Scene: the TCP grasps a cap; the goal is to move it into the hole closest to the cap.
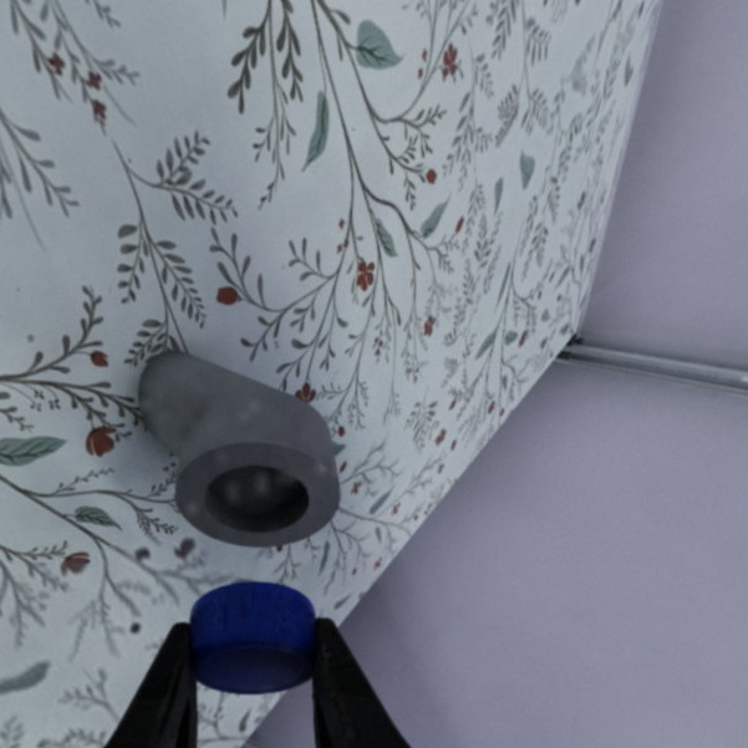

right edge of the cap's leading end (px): [314, 615]
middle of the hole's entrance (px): [256, 502]
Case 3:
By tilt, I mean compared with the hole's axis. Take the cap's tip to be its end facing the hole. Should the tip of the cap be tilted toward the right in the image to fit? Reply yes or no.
yes
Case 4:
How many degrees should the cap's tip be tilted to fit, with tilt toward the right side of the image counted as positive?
4°
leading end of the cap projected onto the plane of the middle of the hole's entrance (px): [256, 503]
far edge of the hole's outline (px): [255, 532]
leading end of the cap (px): [252, 616]
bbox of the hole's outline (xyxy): [204, 465, 308, 532]
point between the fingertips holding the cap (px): [253, 643]
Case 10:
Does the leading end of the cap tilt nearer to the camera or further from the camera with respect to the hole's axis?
further
